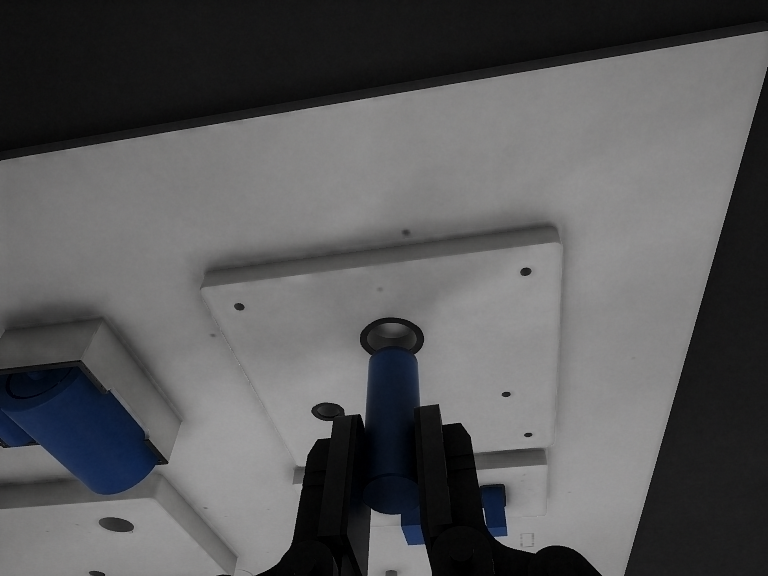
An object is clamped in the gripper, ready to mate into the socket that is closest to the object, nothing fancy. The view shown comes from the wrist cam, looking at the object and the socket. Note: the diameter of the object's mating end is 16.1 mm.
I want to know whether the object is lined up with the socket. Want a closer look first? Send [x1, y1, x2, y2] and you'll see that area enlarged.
[210, 256, 530, 576]
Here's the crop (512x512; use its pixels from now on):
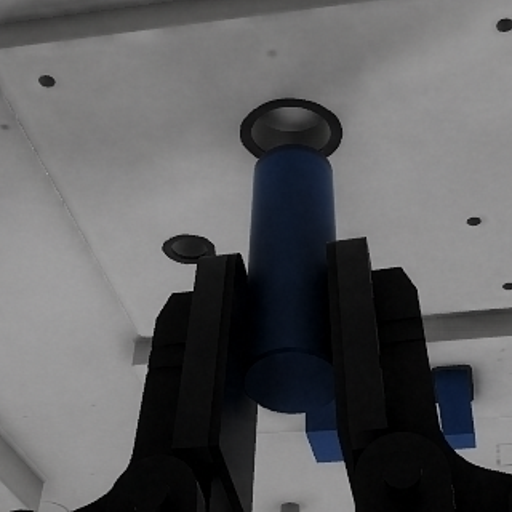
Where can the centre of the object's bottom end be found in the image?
(293, 173)
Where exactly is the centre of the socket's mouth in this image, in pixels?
(290, 134)
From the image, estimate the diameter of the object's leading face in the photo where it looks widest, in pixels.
79
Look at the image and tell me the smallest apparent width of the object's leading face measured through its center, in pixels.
60
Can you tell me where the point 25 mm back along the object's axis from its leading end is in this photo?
(292, 264)
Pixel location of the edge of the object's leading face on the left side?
(253, 172)
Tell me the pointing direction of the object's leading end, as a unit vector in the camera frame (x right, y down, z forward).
[0.02, -0.54, 0.84]
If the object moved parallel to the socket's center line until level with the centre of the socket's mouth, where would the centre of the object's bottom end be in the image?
(293, 132)
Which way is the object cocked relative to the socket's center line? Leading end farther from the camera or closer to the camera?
Farther
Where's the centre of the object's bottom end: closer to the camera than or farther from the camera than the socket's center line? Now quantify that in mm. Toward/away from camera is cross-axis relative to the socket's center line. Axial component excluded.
0 mm
